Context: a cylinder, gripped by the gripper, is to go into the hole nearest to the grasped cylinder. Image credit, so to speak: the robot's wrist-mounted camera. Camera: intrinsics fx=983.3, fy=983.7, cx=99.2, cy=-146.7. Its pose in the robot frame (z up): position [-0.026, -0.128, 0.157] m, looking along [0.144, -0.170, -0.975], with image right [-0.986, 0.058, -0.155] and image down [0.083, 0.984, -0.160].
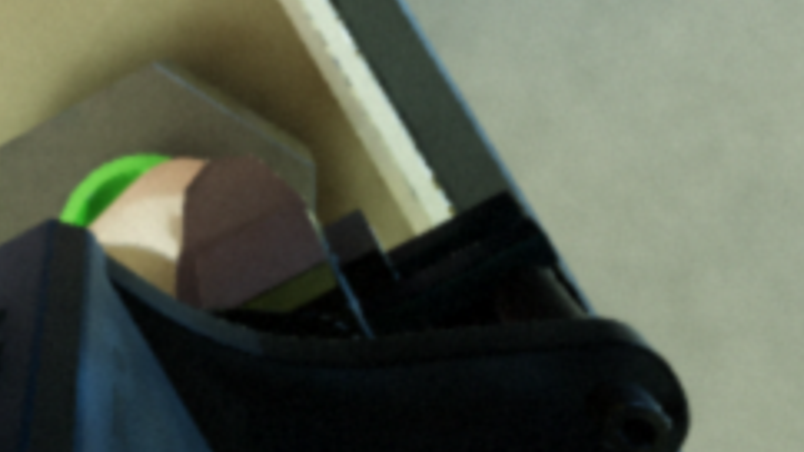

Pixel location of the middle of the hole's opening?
[149, 254]

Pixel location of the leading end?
[187, 231]

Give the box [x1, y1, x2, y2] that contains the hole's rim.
[68, 168, 231, 341]

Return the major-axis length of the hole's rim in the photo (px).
174 px

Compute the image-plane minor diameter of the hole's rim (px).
161 px

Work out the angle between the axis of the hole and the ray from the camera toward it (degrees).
14°

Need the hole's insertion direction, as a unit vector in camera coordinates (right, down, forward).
[0.16, 0.16, 0.97]

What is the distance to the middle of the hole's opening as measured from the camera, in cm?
22.6 cm

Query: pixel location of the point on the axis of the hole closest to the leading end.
[147, 257]

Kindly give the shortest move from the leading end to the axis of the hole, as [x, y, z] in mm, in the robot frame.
[8.7, 5.0, 0.0]

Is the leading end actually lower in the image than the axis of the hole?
no

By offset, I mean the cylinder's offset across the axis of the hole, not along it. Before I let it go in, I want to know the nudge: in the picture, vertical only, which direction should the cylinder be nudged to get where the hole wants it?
Down

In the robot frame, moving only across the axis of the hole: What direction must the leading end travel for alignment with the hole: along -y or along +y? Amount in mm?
+y, 5 mm

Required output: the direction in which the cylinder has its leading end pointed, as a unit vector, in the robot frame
[-0.02, 0.03, -1.00]

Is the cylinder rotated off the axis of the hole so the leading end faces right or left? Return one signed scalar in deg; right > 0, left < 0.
1

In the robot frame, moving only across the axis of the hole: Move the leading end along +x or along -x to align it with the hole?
+x

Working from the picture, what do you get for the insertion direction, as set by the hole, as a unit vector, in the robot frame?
[0.00, 0.00, -1.00]
